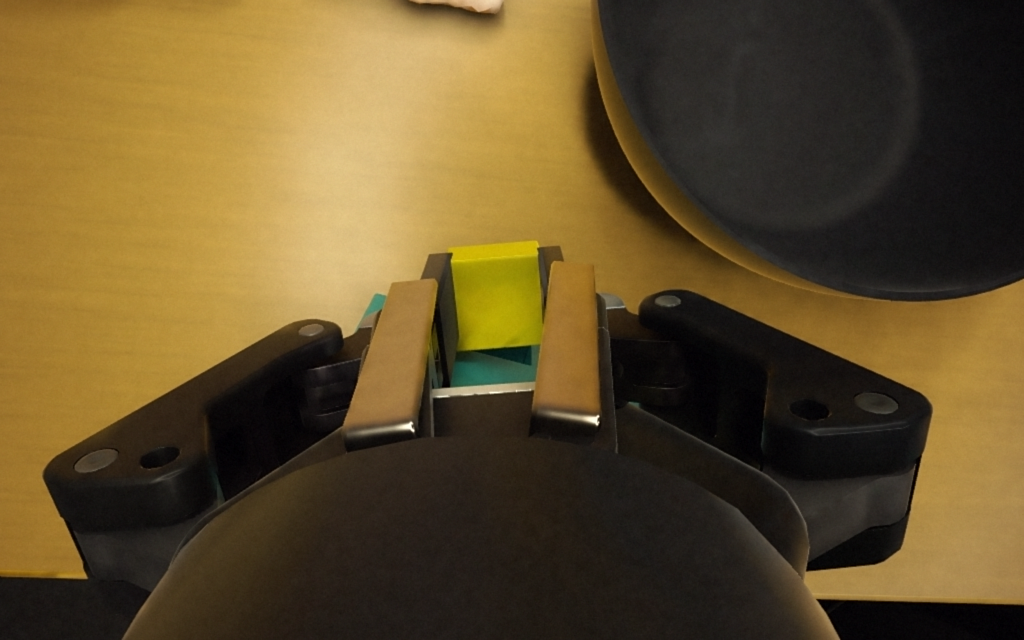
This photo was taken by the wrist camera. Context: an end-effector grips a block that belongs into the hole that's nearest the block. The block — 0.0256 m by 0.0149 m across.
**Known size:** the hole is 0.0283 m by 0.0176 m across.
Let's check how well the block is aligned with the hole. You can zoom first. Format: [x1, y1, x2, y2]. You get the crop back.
[390, 230, 640, 480]
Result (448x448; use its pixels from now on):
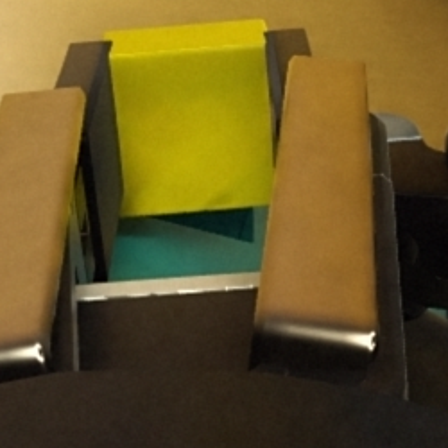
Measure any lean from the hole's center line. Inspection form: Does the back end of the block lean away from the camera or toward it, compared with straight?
The back end leans 2° away from the camera.
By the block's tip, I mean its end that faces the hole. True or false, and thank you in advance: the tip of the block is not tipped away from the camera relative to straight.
True
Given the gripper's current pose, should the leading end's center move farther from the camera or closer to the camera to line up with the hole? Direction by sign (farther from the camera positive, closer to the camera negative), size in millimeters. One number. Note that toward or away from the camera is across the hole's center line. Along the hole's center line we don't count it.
11.0
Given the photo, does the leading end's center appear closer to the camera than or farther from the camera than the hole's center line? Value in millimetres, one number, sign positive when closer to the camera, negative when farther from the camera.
11.0
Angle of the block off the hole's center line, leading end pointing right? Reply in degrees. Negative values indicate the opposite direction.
20
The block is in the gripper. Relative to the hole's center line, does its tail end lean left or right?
left
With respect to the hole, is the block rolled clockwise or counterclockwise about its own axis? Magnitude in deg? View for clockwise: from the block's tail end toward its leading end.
2° counterclockwise
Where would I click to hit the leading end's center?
(198, 194)
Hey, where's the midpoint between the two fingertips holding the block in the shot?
(190, 101)
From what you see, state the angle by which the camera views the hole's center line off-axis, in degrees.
64
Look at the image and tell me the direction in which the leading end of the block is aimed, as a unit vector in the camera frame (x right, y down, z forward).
[0.08, 0.93, 0.35]
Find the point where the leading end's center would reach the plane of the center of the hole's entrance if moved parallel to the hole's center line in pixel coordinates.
(186, 233)
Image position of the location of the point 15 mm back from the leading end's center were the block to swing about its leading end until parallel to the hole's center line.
(223, 110)
